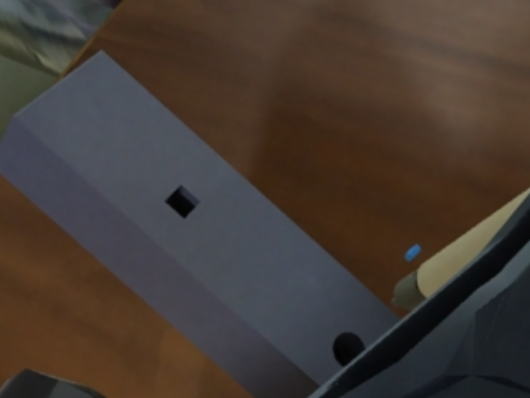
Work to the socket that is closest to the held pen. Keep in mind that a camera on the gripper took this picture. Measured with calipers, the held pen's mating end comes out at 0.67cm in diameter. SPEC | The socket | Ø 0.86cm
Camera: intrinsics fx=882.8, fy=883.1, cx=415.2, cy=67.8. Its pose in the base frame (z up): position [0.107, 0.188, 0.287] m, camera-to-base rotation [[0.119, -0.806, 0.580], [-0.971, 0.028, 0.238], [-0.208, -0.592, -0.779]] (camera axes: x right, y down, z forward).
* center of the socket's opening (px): [349, 350]
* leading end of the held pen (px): [393, 303]
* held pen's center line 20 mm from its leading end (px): [435, 275]
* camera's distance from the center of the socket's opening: 21.8 cm
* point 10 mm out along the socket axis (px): [370, 337]
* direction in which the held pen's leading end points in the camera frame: [-0.45, 0.49, 0.75]
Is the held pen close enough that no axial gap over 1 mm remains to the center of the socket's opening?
no
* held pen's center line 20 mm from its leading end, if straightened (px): [441, 272]
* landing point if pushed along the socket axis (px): [353, 329]
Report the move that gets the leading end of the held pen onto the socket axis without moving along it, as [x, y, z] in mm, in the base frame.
[-5.2, 0.0, 0.6]
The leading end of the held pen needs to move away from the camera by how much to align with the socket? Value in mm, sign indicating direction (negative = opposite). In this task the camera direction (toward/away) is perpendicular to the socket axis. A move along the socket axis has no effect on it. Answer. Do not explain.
-3.9
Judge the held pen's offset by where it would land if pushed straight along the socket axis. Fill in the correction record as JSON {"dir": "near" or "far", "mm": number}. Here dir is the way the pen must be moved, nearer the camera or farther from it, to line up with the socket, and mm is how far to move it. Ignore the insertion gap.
{"dir": "near", "mm": 3.9}
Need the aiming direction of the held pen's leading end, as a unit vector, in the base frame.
[-0.01, 0.63, -0.78]
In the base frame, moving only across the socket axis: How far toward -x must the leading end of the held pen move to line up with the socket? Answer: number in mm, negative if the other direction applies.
5.2
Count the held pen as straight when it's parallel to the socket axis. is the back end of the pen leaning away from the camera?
no
